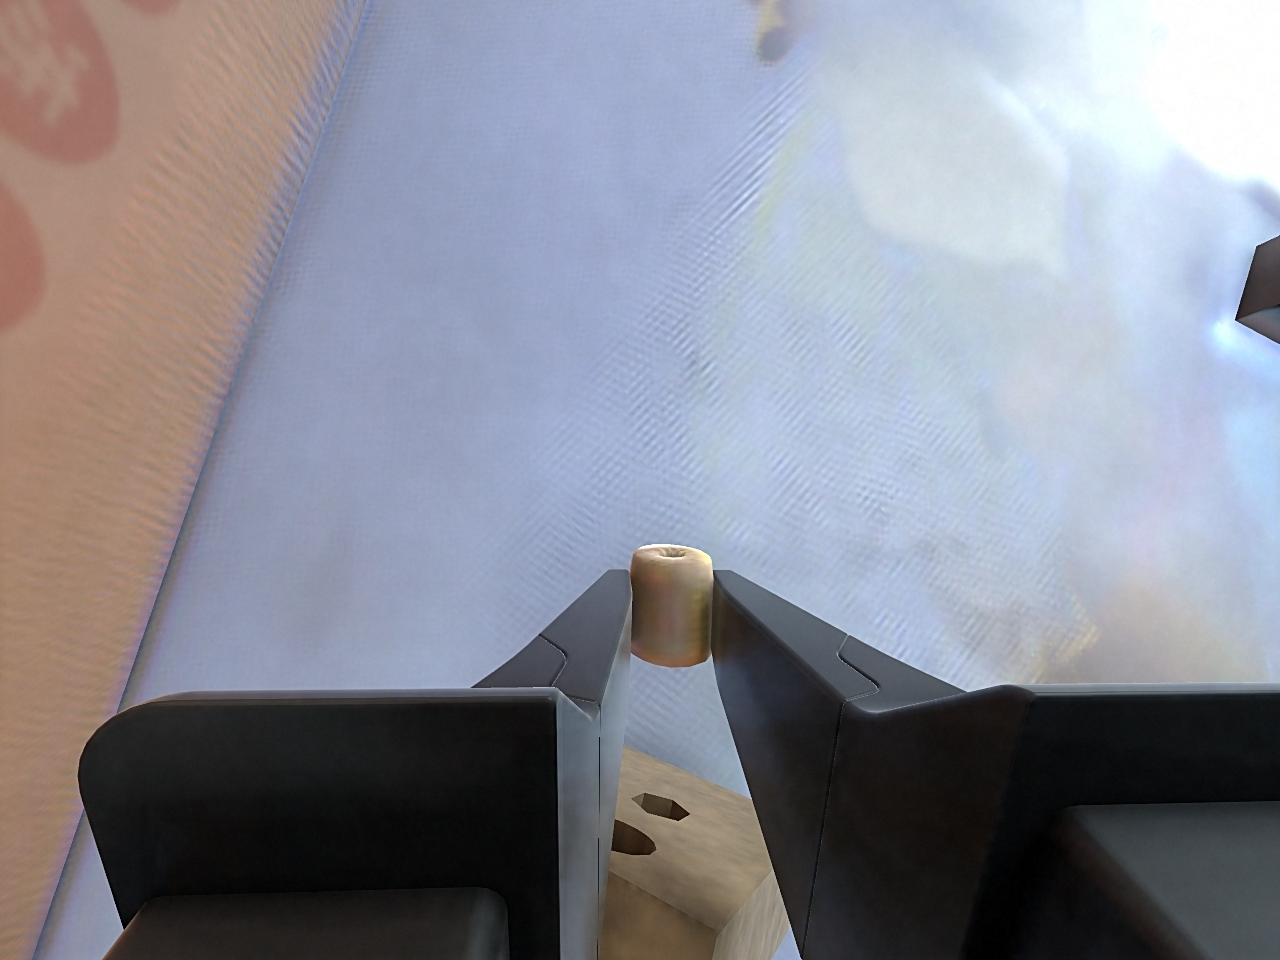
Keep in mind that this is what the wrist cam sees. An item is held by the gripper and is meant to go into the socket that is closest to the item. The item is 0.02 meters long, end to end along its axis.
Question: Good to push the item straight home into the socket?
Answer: Not yet. Swing the item's back end 10.0° to the right and 25.9° away from the viewer, pivoting on its leading end. Shift the item 2.5 mm to the left and 0.6 mm toward the viewer. Then guide it straight in.
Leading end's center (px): (667, 650)
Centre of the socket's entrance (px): (609, 832)
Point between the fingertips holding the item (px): (665, 596)
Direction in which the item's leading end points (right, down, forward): [-0.03, 0.97, 0.26]
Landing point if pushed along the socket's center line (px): (623, 835)
